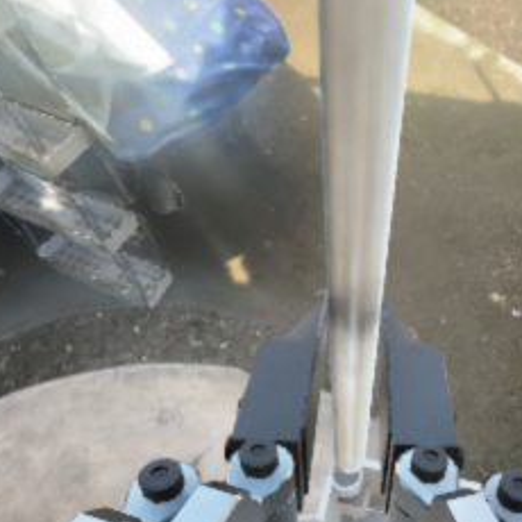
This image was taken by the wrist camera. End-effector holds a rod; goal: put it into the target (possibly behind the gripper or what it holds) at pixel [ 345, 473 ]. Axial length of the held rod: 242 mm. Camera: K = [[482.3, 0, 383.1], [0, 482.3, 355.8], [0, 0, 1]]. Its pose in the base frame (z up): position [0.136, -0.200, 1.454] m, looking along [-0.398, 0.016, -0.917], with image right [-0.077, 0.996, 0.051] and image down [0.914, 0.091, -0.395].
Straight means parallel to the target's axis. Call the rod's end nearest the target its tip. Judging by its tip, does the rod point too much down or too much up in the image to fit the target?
down
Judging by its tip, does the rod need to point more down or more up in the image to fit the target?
up
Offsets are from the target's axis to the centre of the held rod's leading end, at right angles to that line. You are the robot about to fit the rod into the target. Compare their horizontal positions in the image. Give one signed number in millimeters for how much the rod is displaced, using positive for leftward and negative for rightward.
-2.5 mm
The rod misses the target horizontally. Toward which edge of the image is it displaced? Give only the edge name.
right
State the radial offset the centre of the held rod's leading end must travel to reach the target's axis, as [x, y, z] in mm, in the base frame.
[0.4, -2.5, 0.0]
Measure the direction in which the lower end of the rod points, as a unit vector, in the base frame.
[0.16, -0.01, -0.99]
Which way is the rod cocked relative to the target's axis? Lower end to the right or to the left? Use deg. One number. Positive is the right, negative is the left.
-1
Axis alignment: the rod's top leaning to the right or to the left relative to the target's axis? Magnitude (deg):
1° right
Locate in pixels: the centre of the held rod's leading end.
x=349, y=459
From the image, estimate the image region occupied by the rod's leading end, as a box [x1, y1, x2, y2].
[334, 445, 364, 474]
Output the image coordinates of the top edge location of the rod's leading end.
x=349, y=445
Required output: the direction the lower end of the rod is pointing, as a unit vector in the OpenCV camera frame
[-0.07, 0.54, 0.84]
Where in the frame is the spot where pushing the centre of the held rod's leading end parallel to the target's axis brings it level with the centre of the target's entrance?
x=350, y=473
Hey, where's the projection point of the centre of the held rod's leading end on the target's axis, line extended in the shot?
x=343, y=459
